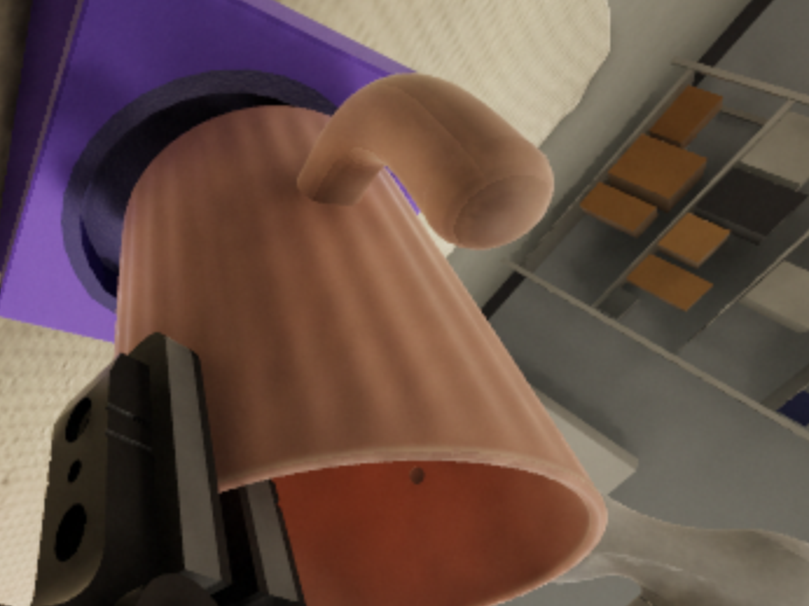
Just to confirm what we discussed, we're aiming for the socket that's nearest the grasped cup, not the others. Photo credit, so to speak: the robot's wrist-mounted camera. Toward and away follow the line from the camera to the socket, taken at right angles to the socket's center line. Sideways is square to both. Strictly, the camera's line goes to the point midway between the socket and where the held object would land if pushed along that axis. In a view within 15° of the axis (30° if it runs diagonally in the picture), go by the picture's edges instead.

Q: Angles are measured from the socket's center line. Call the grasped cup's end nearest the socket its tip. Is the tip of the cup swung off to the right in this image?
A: Yes.
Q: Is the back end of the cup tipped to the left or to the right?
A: left
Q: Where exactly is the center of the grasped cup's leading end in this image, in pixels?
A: (252, 231)
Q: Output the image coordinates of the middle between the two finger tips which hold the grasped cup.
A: (162, 417)
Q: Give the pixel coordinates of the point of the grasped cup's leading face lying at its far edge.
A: (275, 316)
